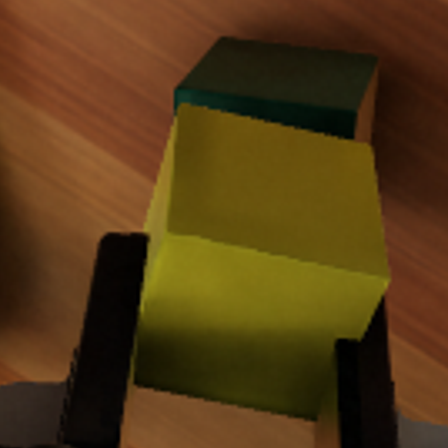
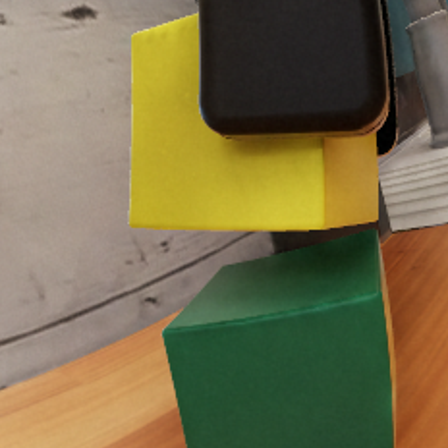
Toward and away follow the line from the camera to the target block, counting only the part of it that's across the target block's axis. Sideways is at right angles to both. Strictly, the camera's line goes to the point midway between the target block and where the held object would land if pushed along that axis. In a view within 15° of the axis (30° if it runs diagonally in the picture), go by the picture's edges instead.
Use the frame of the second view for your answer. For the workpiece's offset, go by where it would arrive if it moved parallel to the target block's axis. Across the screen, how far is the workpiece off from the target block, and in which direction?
1.4 mm to the left
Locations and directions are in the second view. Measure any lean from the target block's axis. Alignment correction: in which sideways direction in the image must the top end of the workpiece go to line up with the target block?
Left
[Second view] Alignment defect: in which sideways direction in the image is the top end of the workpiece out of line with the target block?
Right
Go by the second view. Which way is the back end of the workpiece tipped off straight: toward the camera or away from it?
The back end is tipped away from the camera.
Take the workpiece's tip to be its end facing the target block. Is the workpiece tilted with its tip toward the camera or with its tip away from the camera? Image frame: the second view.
It's tilted 9.9° with its tip toward the camera.
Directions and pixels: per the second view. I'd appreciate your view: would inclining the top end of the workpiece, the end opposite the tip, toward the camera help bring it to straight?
Yes
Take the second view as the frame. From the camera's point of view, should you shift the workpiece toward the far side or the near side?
The near side
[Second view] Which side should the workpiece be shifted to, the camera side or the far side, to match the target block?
The camera side, 1.0 mm.
